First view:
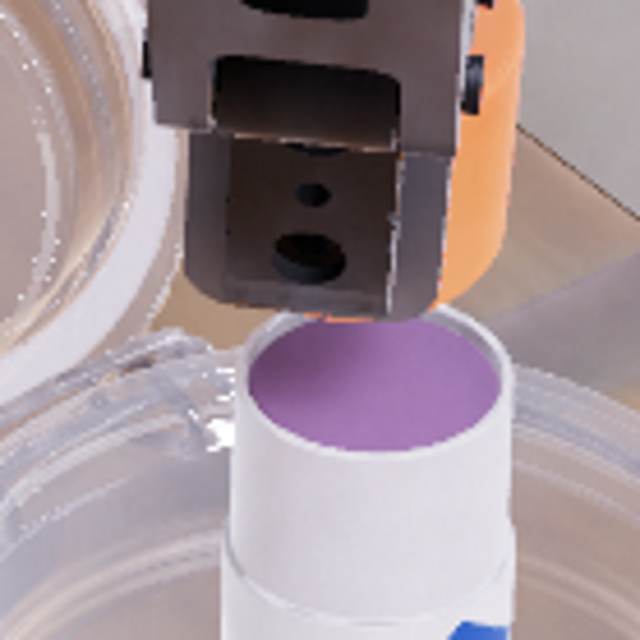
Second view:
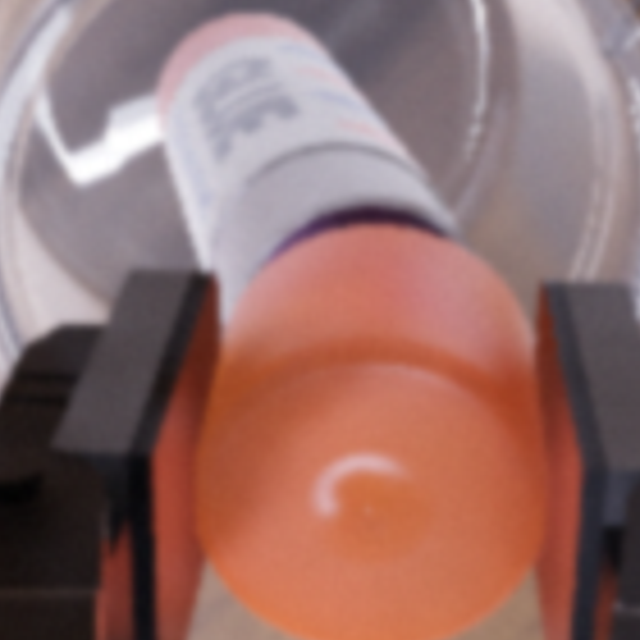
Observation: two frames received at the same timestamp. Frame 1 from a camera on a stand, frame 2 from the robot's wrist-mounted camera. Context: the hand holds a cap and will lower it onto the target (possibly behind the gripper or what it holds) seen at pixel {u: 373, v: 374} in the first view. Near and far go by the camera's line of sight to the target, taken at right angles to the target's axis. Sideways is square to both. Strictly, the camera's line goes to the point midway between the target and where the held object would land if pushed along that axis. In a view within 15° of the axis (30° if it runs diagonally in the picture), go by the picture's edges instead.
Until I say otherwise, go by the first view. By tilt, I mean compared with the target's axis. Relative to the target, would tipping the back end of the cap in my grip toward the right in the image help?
No

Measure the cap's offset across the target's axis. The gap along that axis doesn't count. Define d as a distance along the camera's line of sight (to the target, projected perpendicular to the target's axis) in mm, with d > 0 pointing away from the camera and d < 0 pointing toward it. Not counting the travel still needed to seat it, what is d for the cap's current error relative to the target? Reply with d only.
-2

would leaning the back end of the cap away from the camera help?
yes

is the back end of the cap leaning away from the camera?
no

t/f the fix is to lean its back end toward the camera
false

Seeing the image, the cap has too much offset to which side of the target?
The left

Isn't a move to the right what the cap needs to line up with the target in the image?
Yes
